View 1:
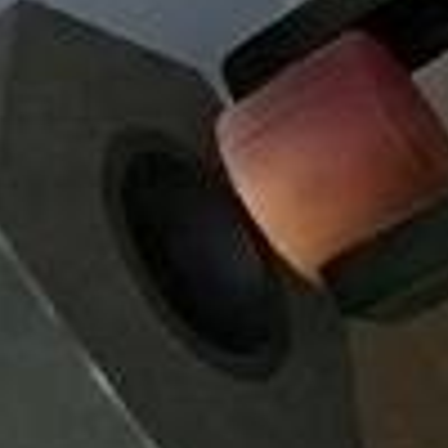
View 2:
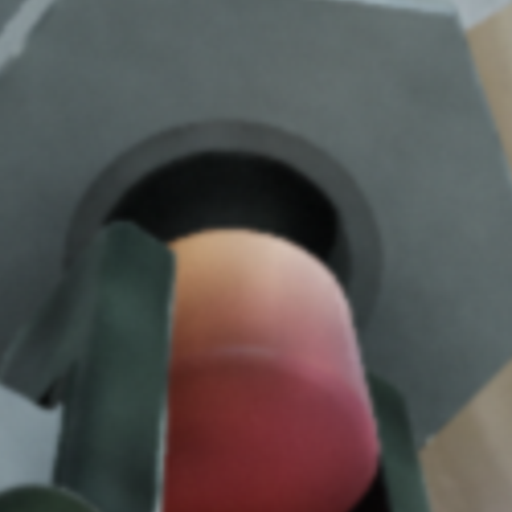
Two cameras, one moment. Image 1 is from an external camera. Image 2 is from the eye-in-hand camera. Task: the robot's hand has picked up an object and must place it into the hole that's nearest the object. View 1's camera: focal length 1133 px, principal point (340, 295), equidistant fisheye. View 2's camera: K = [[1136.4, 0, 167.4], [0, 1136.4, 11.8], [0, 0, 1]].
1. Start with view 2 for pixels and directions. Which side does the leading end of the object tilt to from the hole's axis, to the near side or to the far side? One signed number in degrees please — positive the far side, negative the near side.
-5
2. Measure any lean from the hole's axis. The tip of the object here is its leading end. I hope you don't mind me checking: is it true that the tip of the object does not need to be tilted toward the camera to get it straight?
Yes
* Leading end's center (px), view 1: (281, 199)
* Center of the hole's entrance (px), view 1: (201, 250)
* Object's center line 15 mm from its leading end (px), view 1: (385, 132)
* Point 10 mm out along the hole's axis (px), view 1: (265, 211)
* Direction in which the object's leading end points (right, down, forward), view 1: [-0.81, 0.49, 0.31]
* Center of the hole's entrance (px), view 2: (222, 268)
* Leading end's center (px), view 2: (227, 334)
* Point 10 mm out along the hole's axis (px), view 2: (226, 316)
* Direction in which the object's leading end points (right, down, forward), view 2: [0.01, -0.35, 0.93]
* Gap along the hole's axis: 12.3 mm
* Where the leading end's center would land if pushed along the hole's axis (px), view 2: (223, 274)
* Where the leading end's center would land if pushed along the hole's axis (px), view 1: (203, 248)
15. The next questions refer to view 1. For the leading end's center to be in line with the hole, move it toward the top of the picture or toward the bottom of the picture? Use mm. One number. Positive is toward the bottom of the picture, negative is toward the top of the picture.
+0.2
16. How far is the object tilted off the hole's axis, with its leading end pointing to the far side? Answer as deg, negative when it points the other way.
-4
